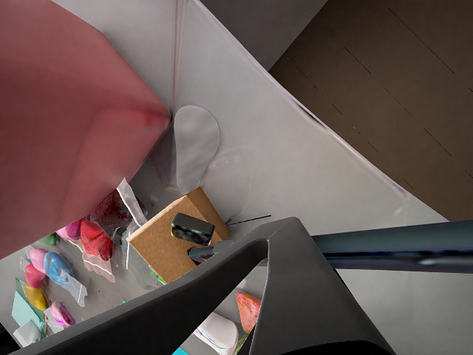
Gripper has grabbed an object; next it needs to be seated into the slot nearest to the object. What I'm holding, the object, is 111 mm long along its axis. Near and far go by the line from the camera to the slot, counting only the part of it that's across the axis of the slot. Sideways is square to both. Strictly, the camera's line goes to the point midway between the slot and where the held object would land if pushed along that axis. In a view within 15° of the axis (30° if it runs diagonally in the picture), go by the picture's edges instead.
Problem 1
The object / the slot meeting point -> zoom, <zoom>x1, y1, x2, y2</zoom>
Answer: <zoom>140, 210, 240, 310</zoom>
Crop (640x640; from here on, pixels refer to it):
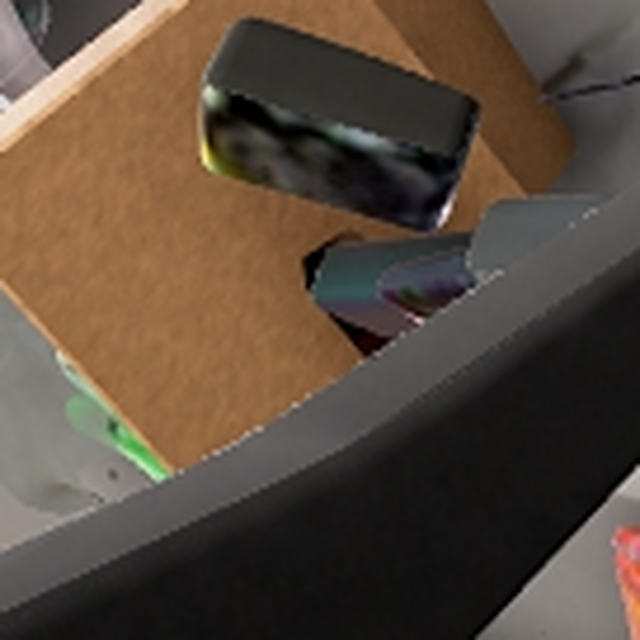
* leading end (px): [372, 297]
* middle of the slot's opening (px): [369, 303]
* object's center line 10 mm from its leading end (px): [431, 296]
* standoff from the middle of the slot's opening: 1.5 mm
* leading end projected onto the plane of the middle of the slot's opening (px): [367, 295]
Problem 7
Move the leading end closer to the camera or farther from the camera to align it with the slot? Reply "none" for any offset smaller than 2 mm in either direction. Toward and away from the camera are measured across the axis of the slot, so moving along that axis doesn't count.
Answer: none
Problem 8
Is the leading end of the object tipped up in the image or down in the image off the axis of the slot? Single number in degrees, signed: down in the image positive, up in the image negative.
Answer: 9
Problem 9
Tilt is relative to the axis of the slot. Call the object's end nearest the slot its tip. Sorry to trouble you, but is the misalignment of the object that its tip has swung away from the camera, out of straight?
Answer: No
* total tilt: 11°
